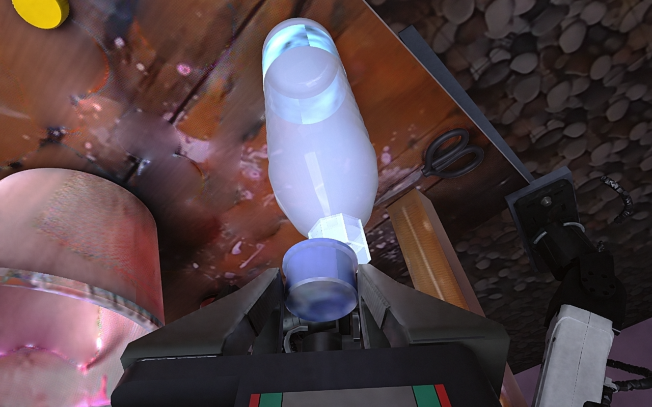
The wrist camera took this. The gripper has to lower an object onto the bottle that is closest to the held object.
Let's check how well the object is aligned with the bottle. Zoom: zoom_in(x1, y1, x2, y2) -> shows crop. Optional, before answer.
zoom_in(230, 150, 430, 350)
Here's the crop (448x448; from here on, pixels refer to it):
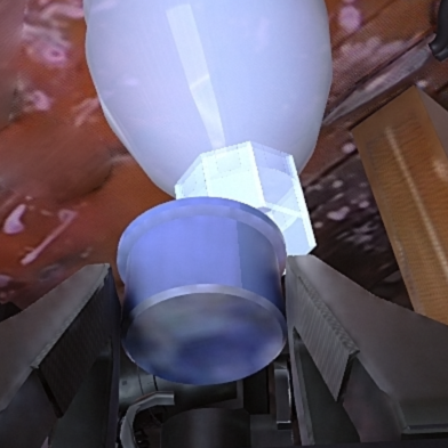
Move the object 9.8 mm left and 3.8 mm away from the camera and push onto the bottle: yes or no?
No. That move goes the wrong way. Tilt the object's back end 5° right and 5° away from the camera, pivoting on its leading end. Move the object 9.8 mm right and 3.8 mm away from the camera. Then slide it straight on.
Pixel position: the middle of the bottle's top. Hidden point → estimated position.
(250, 246)
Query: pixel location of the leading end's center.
(201, 255)
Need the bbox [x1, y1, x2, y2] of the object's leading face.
[117, 196, 285, 306]
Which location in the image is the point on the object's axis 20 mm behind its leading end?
(204, 341)
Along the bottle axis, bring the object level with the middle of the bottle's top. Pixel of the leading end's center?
(200, 243)
